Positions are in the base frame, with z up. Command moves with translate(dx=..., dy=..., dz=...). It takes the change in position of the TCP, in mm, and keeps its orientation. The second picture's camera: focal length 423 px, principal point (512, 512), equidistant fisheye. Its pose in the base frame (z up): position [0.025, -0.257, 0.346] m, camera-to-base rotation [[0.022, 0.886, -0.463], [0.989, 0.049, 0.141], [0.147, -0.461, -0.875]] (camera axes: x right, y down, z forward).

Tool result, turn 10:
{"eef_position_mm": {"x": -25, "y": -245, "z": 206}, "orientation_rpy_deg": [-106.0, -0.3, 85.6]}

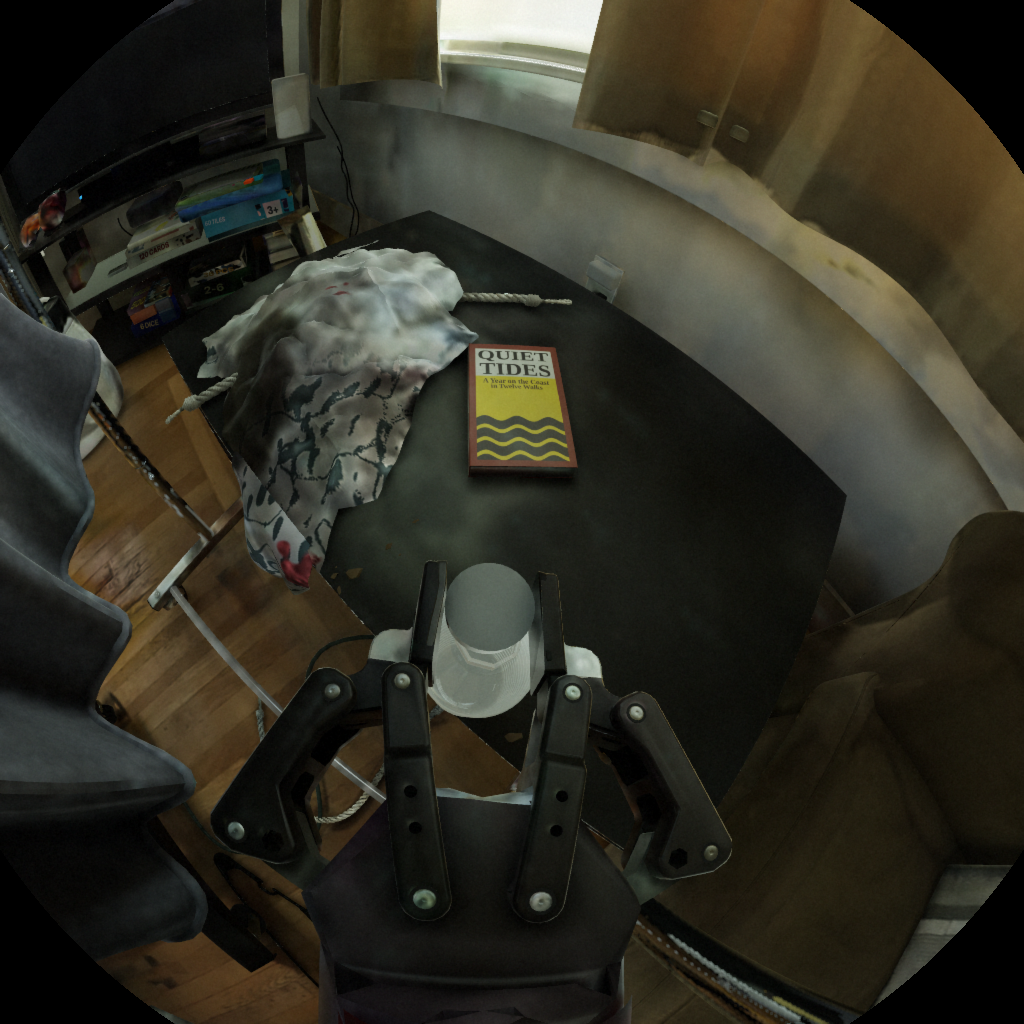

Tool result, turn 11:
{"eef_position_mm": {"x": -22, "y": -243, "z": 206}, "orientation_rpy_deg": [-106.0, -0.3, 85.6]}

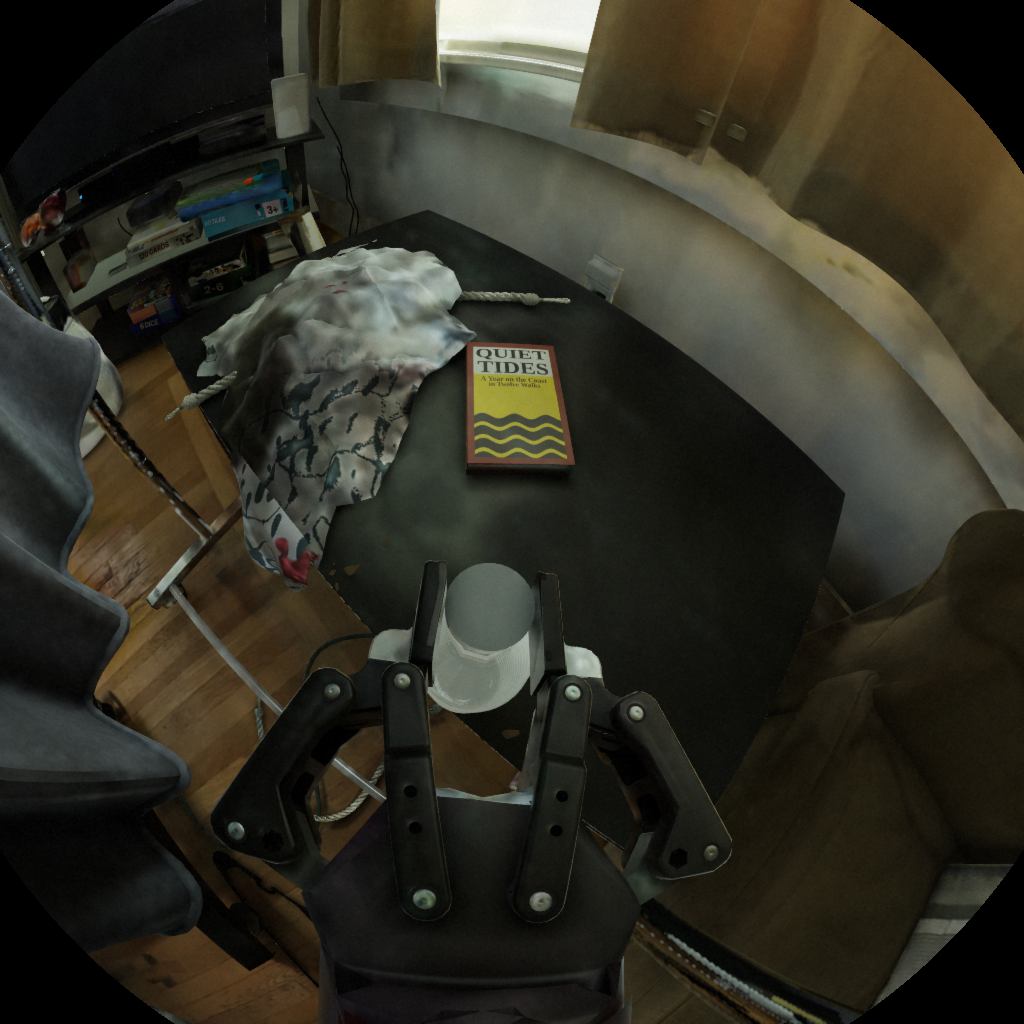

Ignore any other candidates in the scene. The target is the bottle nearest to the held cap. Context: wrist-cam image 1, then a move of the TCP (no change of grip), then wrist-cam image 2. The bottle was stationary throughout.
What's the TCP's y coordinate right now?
-243
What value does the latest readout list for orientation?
[-106.0, -0.3, 85.6]
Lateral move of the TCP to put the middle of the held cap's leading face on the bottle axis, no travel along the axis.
translate(dx=4, dy=-1, dz=0)
